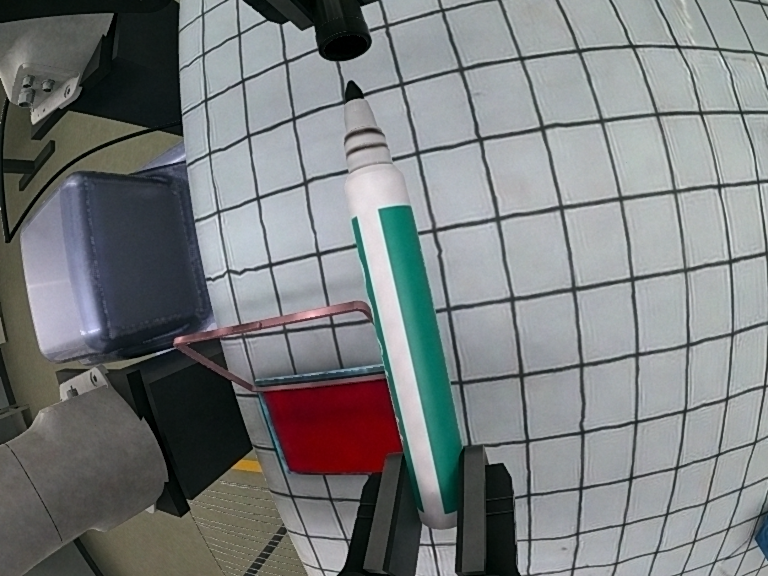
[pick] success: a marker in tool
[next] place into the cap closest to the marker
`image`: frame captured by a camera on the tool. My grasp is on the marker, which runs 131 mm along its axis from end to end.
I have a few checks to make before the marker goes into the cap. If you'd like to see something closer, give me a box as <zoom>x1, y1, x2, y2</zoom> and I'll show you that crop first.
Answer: <zoom>220, 0, 430, 210</zoom>
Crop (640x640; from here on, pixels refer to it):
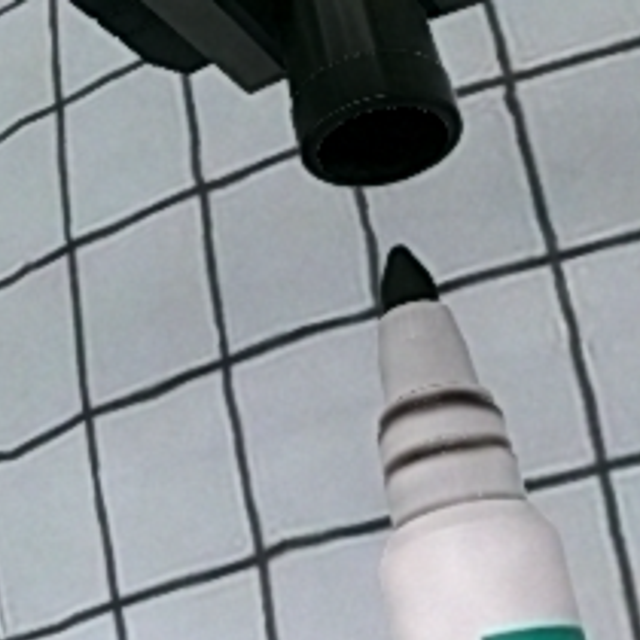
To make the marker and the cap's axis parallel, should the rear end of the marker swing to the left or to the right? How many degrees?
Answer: 0°
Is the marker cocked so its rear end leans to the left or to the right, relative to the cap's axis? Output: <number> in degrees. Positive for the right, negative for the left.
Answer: 0
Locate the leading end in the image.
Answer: [397, 248]
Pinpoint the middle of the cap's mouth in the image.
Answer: [383, 146]
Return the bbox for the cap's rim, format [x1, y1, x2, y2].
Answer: [317, 107, 448, 181]
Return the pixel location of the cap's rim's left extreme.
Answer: [318, 162]
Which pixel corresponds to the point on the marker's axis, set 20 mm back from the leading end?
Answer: [441, 431]
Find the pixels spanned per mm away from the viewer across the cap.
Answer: 5.4
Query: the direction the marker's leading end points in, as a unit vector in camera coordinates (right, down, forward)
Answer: [-0.22, -0.98, -0.02]
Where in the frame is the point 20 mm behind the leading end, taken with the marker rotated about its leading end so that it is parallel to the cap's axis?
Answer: [443, 434]
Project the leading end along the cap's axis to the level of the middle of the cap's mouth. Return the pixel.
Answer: [374, 154]
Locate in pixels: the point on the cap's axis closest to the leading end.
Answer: [406, 240]
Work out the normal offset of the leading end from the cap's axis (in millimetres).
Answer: 2 mm
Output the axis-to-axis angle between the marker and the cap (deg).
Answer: 2°
